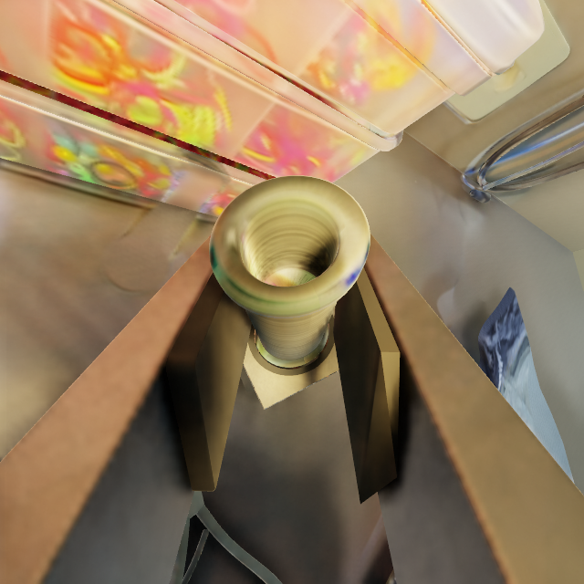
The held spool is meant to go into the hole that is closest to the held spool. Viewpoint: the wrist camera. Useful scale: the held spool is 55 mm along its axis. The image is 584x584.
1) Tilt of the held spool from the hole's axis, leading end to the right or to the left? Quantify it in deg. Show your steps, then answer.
Leading end at (291, 332)
50 mm back along its center line: (280, 267)
If it were straight, that would be at (314, 315)
The difference has a component of 33.1 px to the left
At about 7.46 px/mm, that's 33.1 / 7.46 = 4.4 mm
Its back end leans asin(4.4 / 50) = 5° that way, so its leading end points to the right
Answer: Right, 5°
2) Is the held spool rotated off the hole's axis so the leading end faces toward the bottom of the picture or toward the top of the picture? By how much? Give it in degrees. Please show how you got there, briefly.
Leading end at (291, 332)
50 mm back along its center line: (280, 267)
If it were straight, that would be at (314, 315)
The difference has a component of 48.8 px toward the top of the picture
At about 7.38 px/mm, that's 48.8 / 7.38 = 6.6 mm
Its back end leans asin(6.6 / 50) = 8° that way, so its leading end points toward the bottom of the picture
Answer: Down, 8°
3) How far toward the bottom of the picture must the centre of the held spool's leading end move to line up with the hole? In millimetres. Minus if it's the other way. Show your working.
Leading end at (291, 332), hole at (292, 332)
Gap along the axis ≈ 4.5 mm
Pushed straight in, it lands at (290, 332)
Its miss has a component of 0.1 px toward the bottom of the picture
Scale that way ≈ 3.46 px/mm
Offset = 0.1 / 3.46 = 0.0 mm
Answer: 0.0
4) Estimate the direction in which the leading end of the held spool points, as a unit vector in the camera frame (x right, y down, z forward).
[0.03, 0.29, 0.96]
